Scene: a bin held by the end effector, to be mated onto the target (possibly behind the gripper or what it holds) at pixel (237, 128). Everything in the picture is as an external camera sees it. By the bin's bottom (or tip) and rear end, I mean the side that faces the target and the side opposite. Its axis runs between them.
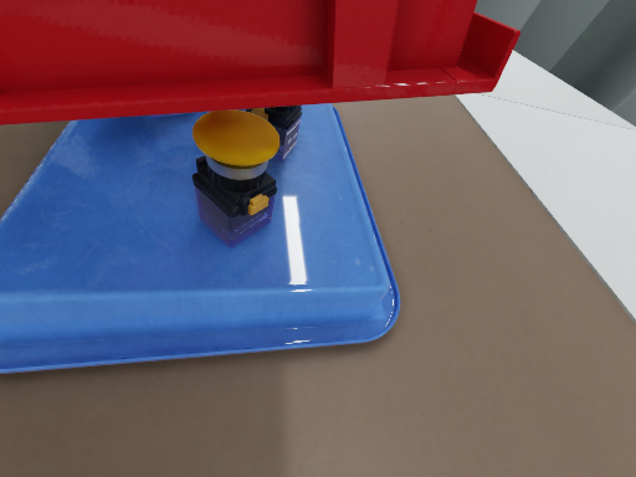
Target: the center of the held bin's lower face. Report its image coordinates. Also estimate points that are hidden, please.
[228, 43]
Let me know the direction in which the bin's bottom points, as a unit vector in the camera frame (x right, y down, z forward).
[0.00, 0.64, 0.77]
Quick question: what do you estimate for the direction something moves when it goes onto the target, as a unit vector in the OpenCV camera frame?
[-0.24, 0.59, 0.77]
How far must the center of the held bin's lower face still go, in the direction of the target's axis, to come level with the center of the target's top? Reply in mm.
33.7 mm
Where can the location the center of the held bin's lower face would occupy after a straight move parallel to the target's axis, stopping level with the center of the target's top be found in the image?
[230, 127]
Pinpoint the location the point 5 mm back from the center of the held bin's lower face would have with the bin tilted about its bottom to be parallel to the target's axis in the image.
[228, 27]
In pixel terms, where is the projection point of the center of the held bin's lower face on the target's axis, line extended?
[238, 45]
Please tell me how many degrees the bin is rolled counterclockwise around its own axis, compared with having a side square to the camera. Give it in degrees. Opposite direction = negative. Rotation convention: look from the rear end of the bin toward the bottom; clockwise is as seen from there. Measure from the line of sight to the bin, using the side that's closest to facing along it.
-7.5
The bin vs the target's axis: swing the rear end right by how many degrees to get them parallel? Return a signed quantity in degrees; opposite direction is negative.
13.2
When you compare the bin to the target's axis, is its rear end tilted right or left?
left
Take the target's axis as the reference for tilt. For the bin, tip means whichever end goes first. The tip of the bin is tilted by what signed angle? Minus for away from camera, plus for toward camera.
+5.3°
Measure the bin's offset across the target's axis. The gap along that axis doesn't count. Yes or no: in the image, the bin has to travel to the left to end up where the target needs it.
No
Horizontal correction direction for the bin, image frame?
right
